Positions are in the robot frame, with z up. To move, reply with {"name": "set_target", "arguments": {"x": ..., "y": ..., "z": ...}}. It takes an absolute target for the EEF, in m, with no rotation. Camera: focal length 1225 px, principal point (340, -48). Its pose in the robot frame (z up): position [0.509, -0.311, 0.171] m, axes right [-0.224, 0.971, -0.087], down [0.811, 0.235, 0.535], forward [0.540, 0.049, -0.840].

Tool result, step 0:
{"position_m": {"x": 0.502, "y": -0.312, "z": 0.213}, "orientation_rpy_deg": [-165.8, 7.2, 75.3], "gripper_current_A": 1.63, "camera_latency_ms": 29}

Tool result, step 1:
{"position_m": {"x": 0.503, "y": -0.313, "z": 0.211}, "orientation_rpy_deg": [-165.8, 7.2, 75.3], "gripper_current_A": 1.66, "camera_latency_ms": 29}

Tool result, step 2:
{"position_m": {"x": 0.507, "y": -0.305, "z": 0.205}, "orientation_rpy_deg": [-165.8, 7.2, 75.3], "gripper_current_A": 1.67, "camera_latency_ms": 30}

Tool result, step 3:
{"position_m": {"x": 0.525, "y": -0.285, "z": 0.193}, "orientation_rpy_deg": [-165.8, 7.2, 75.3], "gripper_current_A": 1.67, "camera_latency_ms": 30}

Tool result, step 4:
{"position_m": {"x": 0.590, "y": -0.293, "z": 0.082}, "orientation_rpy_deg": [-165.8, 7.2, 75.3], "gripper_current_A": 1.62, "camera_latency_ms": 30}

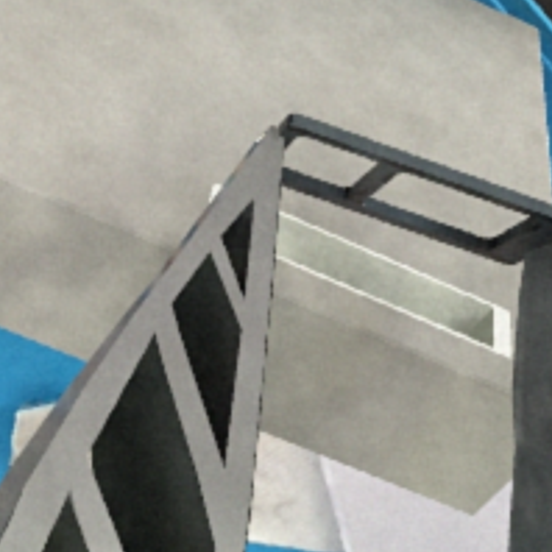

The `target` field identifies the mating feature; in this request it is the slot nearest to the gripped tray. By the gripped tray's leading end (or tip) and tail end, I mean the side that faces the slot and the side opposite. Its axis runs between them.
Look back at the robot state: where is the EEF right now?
{"x": 0.590, "y": -0.293, "z": 0.082}
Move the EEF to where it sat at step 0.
{"name": "set_target", "arguments": {"x": 0.502, "y": -0.312, "z": 0.213}}
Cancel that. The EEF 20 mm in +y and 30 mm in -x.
{"name": "set_target", "arguments": {"x": 0.560, "y": -0.273, "z": 0.082}}
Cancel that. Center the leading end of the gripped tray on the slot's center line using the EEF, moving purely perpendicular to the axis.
{"name": "set_target", "arguments": {"x": 0.592, "y": -0.286, "z": 0.072}}
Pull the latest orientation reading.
[-165.8, 7.2, 75.3]
